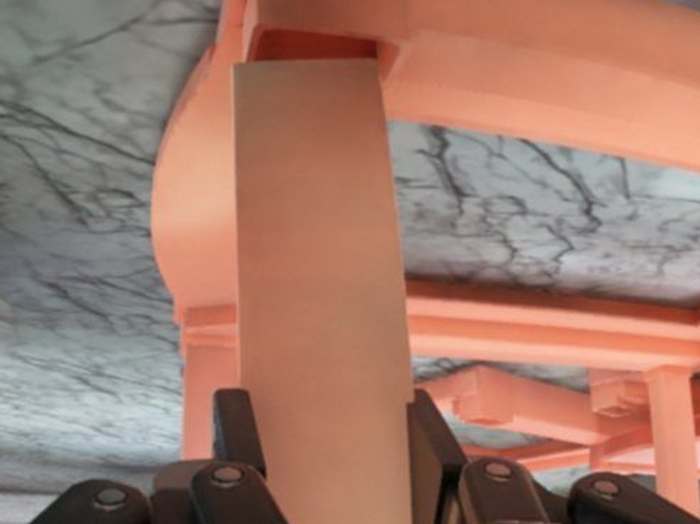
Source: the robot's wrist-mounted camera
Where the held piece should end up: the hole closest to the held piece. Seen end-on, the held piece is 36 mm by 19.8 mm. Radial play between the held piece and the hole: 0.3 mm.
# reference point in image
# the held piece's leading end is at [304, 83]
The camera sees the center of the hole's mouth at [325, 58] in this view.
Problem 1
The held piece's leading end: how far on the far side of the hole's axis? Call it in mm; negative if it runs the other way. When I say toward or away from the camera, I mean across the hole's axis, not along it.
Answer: -1.5
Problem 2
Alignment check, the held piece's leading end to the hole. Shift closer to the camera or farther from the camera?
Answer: Farther
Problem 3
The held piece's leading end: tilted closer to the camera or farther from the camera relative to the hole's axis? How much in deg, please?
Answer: Farther, 1°
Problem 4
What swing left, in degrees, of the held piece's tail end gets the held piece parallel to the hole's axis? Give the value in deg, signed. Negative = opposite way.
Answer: +2
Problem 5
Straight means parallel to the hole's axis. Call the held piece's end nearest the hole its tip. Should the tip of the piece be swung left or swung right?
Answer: It should be swung right.
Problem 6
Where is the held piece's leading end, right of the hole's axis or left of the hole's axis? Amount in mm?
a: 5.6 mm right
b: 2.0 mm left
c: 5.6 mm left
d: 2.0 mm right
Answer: c
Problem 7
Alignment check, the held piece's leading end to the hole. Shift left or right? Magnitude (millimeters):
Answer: Right, 5.6 mm
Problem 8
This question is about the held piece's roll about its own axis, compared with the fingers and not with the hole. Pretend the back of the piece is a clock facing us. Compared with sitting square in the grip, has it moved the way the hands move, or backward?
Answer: It has moved backward, 8°.
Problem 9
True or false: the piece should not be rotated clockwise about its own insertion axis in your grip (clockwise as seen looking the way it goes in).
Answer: False
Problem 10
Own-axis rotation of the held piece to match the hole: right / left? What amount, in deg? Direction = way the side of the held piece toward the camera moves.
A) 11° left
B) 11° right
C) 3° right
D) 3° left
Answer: B
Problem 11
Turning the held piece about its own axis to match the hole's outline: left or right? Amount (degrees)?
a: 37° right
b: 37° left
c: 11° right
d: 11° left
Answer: c
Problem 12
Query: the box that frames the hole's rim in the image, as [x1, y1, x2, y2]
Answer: [249, 26, 405, 87]
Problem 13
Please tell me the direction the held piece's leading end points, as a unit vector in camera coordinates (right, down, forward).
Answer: [-0.01, -0.97, 0.23]
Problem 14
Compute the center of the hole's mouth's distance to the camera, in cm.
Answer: 21.7 cm
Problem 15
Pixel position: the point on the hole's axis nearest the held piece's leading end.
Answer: [327, 86]
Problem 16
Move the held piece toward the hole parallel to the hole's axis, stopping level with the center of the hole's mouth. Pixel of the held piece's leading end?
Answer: [303, 55]
